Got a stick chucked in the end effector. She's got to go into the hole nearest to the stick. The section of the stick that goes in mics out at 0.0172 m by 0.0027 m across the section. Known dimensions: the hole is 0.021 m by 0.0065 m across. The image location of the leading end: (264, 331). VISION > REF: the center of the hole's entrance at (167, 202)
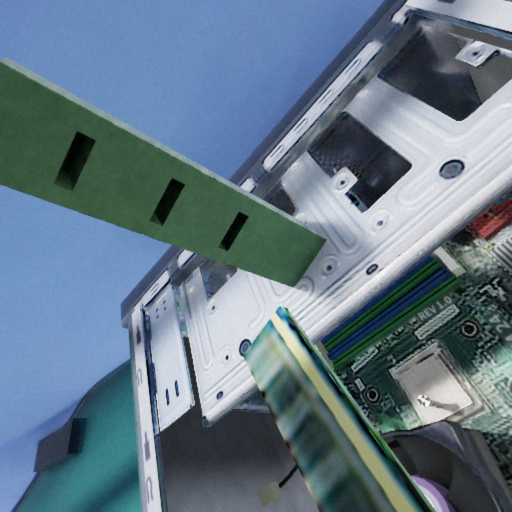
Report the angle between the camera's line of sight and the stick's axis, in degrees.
52°
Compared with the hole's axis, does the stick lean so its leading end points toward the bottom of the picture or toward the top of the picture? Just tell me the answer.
up
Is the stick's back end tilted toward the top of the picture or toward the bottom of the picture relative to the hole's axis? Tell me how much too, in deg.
down, 2°
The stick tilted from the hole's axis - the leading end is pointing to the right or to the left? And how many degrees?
right, 4°
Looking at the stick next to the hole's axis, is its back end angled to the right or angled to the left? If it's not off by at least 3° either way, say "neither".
left
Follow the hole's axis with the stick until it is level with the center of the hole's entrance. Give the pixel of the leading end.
(172, 210)
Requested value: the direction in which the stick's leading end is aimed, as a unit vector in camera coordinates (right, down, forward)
[-0.40, -0.52, 0.76]
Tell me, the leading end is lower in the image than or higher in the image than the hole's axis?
lower
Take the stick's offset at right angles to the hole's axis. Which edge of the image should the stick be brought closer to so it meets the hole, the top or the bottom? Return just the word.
top
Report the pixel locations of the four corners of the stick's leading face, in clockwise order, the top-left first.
(279, 305), (287, 308), (250, 356), (242, 354)
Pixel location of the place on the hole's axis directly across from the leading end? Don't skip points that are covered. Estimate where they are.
(258, 322)
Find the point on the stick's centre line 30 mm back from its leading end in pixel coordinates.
(330, 440)
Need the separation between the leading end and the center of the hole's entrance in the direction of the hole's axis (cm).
8.3 cm
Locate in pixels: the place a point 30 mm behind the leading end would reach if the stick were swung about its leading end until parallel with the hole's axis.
(340, 432)
